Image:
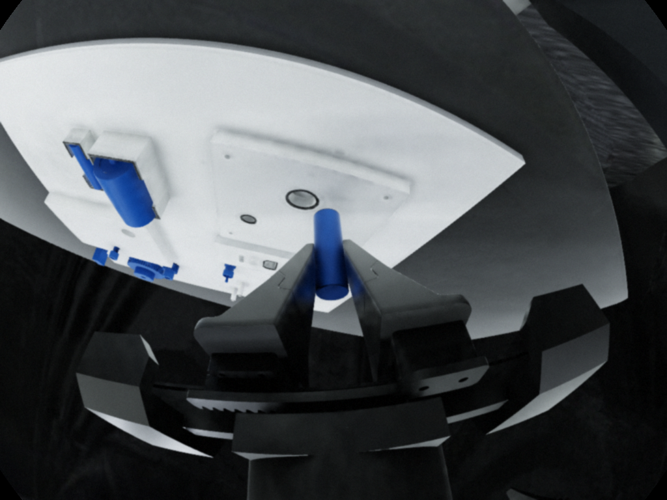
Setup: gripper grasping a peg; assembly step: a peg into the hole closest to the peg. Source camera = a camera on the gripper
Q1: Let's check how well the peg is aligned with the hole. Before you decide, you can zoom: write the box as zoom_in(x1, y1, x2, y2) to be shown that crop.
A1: zoom_in(270, 180, 420, 330)
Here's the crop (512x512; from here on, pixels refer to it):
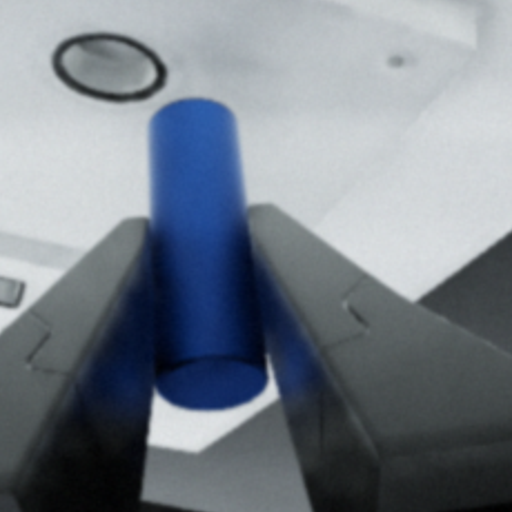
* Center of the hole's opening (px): [108, 69]
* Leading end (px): [192, 129]
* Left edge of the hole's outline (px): [61, 61]
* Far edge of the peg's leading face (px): [187, 160]
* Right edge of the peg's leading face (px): [238, 132]
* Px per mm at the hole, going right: 5.7
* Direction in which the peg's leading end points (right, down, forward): [-0.07, -0.79, 0.61]
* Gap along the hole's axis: 10.9 mm
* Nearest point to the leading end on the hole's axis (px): [98, 120]
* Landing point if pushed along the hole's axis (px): [199, 77]
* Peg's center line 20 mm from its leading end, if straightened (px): [178, 234]
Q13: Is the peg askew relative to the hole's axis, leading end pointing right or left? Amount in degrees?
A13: 8° left
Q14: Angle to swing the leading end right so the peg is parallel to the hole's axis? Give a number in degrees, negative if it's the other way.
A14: 8
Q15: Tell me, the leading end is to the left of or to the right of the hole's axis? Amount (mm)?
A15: 15.9 mm right
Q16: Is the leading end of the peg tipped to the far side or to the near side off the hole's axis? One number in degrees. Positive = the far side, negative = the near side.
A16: 13
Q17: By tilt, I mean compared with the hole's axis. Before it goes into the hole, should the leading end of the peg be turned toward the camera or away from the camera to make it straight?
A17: toward
